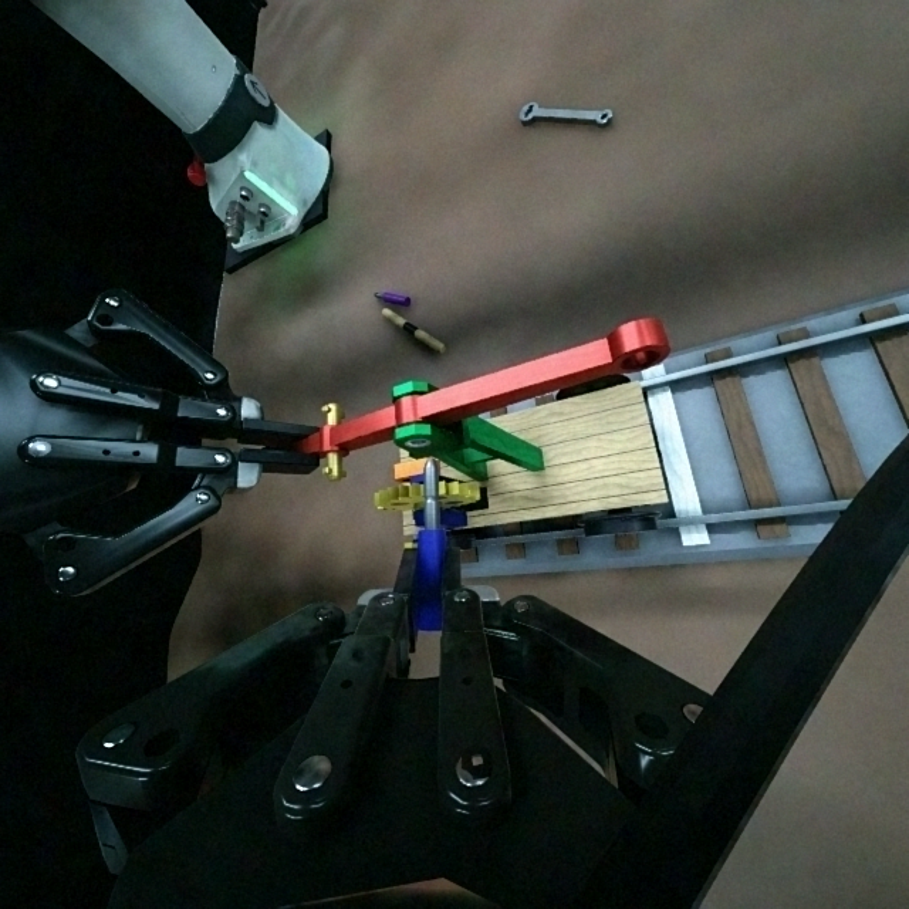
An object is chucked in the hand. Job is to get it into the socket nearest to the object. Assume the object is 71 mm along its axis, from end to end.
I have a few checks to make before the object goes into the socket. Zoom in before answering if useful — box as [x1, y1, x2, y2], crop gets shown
[350, 390, 500, 540]
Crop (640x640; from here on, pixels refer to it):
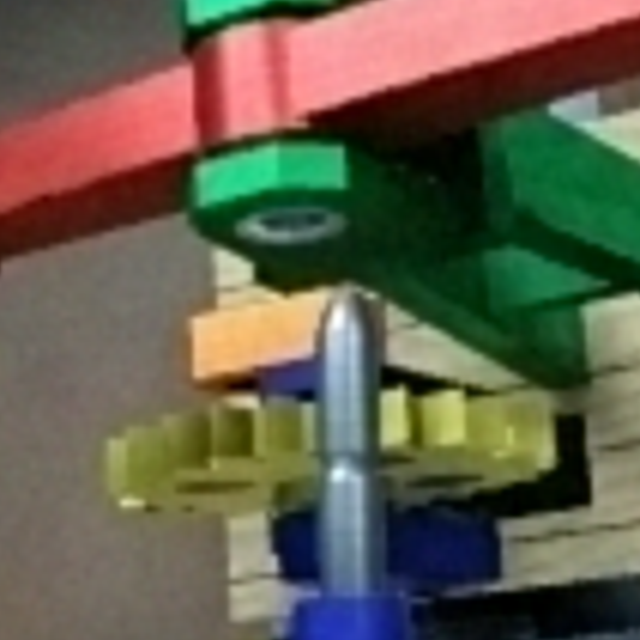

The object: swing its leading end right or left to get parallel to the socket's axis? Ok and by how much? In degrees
left, 3.0°

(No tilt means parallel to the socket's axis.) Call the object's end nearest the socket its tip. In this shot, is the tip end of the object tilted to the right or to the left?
It's tilted to the right.

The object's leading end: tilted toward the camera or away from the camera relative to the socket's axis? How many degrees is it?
toward, 1.2°

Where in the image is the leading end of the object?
(346, 301)

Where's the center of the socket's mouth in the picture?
(291, 225)

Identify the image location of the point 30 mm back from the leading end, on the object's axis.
(351, 585)

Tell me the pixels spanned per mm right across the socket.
9.3

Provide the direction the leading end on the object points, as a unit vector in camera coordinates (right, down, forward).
[-0.03, -0.97, 0.25]

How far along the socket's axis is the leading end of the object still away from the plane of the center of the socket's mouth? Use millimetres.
8.2 mm

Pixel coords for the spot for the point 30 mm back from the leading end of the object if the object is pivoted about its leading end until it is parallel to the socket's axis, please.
(367, 583)

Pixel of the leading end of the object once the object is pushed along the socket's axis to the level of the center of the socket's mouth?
(341, 229)
